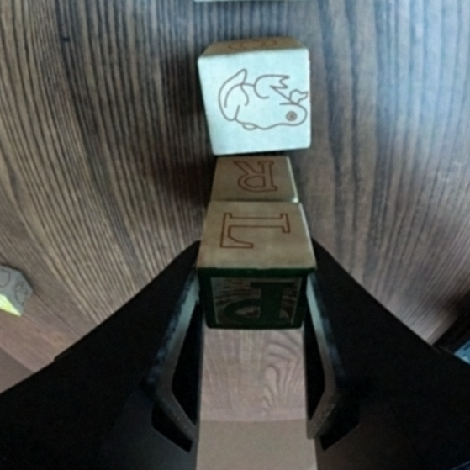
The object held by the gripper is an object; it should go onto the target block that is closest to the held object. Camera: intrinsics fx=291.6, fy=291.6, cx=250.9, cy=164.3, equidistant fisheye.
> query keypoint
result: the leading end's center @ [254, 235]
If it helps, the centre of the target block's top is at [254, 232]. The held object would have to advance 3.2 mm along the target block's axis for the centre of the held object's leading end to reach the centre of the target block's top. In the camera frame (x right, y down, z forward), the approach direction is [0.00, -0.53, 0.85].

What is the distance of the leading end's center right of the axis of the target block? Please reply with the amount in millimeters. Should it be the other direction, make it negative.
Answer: 0.2

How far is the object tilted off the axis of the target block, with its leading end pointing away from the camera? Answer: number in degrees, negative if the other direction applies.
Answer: 5

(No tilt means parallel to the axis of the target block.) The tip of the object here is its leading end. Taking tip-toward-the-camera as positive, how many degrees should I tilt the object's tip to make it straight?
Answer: 5 degrees

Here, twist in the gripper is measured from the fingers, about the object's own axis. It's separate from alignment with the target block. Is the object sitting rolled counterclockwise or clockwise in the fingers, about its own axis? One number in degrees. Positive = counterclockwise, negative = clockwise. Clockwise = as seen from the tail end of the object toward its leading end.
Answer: -2

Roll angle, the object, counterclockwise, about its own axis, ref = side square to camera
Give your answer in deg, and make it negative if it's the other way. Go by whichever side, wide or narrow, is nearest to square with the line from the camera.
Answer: -2

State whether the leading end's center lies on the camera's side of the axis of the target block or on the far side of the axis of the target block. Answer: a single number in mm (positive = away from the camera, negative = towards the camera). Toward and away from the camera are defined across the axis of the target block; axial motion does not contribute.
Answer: -1.8
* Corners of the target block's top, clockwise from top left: [208, 200], [299, 199], [291, 258], [216, 258]
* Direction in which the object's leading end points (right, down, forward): [0.00, -0.45, 0.89]
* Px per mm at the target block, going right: 2.8
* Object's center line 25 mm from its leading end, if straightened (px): [255, 295]
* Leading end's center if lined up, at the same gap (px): [254, 238]
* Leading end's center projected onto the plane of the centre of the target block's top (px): [254, 228]
